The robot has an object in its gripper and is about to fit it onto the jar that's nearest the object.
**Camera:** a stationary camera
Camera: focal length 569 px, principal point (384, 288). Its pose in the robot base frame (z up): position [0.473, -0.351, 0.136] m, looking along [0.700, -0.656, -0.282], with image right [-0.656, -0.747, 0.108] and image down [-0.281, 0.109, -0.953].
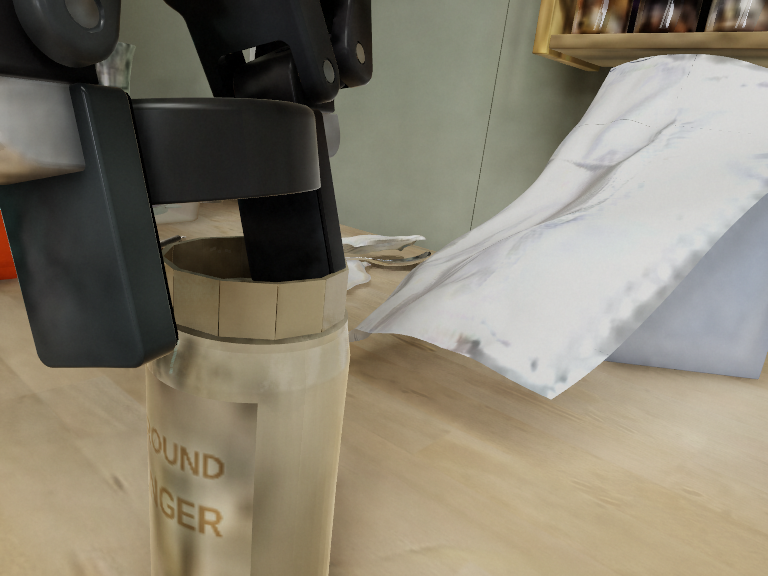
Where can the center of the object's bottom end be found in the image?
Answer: (189, 197)
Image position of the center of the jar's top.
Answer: (257, 256)
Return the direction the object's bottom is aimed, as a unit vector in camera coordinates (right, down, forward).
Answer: [0.07, 0.97, 0.21]
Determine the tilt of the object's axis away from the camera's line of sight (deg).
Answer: 88°
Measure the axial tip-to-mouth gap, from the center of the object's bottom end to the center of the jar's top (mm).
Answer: 15.6 mm
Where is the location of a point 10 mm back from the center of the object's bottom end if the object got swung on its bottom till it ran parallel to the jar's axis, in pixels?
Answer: (190, 142)
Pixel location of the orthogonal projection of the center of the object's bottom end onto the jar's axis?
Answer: (260, 188)
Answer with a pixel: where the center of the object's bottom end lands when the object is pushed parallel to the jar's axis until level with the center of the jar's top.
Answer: (188, 278)
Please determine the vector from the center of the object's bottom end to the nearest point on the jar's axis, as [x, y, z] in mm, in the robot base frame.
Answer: [11.0, -20.9, 0.0]
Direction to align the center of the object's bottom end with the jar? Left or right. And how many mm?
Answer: Right, 13.7 mm
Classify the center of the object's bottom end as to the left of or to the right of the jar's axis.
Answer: Left
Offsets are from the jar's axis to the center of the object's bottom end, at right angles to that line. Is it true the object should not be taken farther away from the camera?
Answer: No
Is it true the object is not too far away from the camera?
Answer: Yes
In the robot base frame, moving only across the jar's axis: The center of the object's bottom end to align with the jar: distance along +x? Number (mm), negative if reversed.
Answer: +11.0
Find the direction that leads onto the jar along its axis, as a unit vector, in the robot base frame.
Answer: [0.00, 0.00, -1.00]
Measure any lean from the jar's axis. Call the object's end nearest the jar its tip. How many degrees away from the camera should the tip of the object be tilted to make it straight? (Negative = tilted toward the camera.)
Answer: 7°
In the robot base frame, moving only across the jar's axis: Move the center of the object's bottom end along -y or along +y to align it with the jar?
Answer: -y
